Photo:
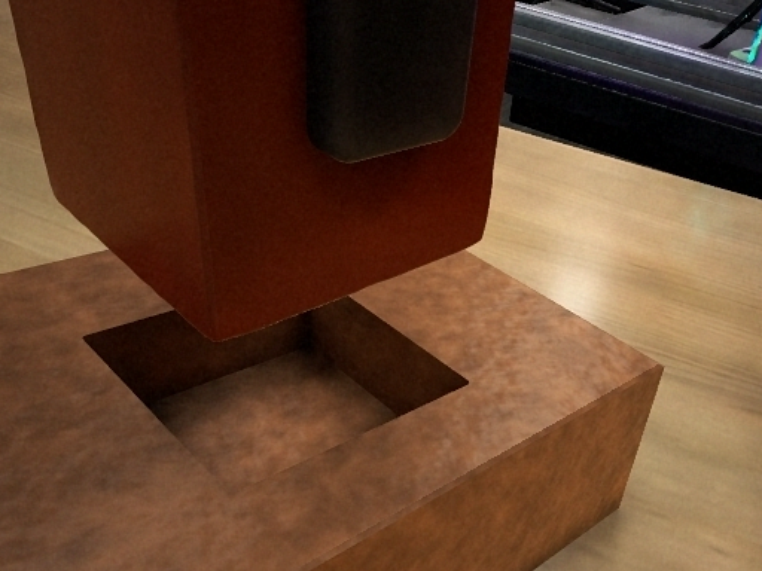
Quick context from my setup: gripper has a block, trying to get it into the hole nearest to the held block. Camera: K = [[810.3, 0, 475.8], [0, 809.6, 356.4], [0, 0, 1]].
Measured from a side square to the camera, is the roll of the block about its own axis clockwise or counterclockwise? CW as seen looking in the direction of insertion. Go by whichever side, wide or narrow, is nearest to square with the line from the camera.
Counterclockwise
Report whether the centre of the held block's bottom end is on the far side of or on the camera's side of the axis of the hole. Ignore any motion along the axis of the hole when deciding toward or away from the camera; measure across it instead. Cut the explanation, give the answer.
Camera's side
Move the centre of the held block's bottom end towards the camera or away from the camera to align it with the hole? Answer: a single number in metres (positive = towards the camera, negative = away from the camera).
-0.002
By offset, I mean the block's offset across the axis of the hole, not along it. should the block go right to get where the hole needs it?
yes
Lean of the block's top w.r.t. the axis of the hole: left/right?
Left
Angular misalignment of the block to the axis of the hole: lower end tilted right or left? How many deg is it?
Right, 2 degrees
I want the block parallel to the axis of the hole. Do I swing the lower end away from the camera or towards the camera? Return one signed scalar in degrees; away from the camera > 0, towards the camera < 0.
-3
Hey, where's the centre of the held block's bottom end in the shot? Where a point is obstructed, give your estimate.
[271, 221]
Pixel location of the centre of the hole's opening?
[279, 360]
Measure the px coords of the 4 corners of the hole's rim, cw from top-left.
[80, 336], [311, 269], [471, 382], [230, 495]
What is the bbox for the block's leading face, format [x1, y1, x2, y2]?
[50, 137, 486, 351]
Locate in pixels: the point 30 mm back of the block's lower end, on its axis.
[261, 33]
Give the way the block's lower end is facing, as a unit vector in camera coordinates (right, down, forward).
[-0.11, 0.79, 0.60]
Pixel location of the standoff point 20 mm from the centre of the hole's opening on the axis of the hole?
[279, 265]
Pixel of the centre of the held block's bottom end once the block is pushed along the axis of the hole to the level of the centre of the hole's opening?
[271, 367]
